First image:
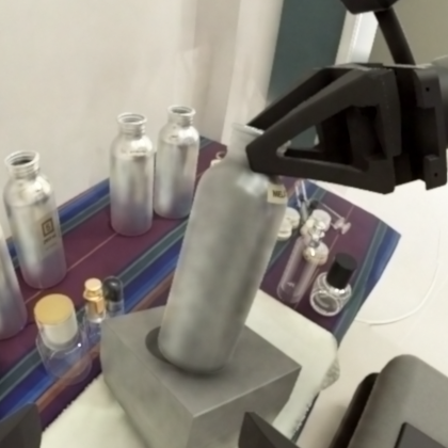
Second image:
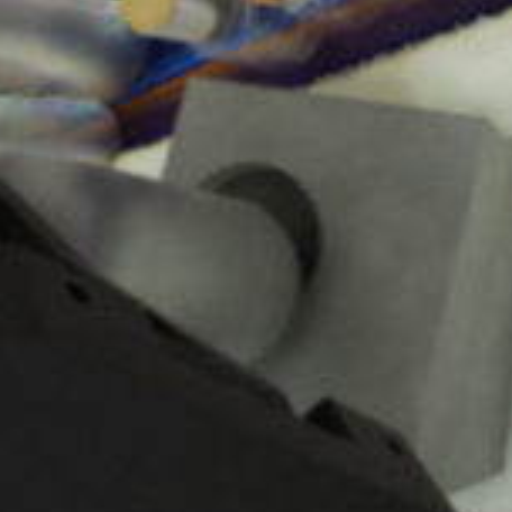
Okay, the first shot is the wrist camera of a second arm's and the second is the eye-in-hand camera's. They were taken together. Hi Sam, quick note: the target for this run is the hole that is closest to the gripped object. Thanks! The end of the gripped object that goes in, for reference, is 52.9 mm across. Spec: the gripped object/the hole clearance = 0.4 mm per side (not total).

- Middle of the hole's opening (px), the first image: (181, 344)
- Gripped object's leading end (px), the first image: (194, 349)
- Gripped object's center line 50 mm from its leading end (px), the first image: (214, 288)
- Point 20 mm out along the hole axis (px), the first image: (185, 320)
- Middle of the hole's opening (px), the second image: (242, 241)
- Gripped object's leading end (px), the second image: (226, 280)
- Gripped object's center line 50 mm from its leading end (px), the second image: (151, 277)
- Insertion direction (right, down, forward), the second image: [0.53, 0.25, 0.81]
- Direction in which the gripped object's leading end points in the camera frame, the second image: [0.50, 0.15, 0.85]
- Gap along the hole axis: 4 mm
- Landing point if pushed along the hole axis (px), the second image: (231, 281)
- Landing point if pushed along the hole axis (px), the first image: (193, 354)
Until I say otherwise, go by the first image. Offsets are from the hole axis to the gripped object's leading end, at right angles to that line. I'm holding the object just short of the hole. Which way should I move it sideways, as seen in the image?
Left.
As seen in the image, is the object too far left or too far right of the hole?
Too far right
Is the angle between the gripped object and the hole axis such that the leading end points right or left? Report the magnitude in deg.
Left, 6°
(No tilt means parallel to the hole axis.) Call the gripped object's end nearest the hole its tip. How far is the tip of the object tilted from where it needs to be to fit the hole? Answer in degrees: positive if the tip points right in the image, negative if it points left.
-6°
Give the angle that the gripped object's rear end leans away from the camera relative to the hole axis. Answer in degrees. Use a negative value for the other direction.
-1
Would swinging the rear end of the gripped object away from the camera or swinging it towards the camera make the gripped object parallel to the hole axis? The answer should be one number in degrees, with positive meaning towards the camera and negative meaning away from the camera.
-1
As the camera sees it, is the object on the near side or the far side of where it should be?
the near side
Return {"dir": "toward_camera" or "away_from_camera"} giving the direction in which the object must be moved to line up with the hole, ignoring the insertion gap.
{"dir": "away_from_camera"}
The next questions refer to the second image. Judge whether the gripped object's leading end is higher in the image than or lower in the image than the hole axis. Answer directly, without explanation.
Lower
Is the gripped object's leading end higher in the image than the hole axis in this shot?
No
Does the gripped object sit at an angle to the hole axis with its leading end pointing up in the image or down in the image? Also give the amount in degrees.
Up, 5°
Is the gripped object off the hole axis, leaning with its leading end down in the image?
No
